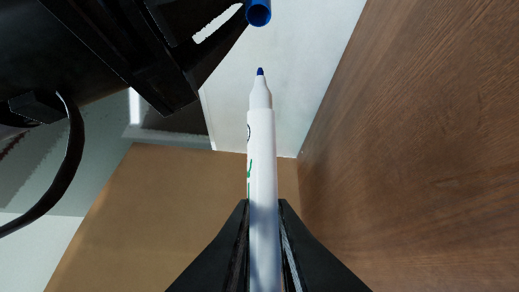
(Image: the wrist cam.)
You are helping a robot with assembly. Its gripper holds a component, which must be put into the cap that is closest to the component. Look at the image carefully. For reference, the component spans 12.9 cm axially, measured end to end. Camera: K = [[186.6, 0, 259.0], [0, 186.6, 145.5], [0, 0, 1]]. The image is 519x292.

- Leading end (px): (260, 67)
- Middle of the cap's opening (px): (258, 15)
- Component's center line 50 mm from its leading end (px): (261, 152)
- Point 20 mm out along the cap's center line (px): (258, 43)
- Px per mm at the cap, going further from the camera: 1.6
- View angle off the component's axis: 57 degrees
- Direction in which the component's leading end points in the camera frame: [-0.02, -0.98, 0.18]
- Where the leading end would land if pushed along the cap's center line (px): (259, 26)
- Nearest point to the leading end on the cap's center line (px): (258, 58)
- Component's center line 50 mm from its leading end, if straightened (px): (260, 150)

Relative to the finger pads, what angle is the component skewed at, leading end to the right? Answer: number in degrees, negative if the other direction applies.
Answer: 0

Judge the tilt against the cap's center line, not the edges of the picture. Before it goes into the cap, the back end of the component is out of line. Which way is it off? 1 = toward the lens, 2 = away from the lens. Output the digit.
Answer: 2

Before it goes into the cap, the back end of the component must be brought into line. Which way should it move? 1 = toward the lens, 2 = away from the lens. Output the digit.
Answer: 1

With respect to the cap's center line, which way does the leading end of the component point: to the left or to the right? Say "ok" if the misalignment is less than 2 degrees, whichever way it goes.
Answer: ok

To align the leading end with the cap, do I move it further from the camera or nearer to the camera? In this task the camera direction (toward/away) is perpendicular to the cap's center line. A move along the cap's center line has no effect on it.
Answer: Nearer
